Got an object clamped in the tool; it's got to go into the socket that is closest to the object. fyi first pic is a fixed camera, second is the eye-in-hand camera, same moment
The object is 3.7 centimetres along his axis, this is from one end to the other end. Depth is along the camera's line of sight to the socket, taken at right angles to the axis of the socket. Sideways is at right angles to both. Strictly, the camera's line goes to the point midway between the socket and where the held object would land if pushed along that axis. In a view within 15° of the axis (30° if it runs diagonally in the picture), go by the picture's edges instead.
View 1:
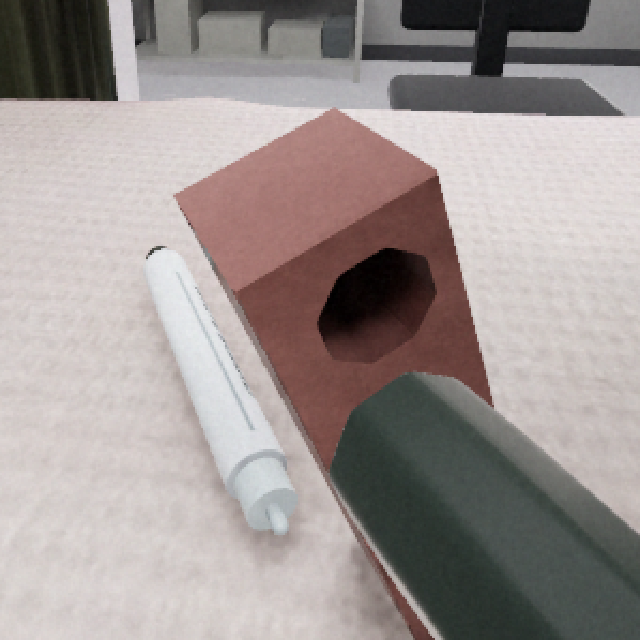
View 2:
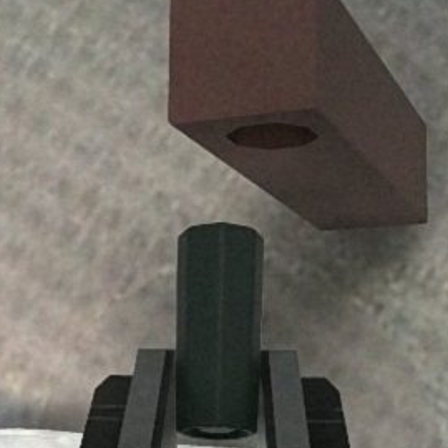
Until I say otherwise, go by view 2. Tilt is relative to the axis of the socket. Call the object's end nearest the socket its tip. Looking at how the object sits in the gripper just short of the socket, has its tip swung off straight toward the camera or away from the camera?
Its tip has swung 9.2° away from the camera.

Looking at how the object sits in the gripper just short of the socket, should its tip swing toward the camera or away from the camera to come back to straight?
Its tip should swing 9.2° toward the camera.

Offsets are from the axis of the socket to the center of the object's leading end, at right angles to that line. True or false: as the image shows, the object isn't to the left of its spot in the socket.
False

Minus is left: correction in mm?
9.3 mm

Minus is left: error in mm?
-9.3 mm
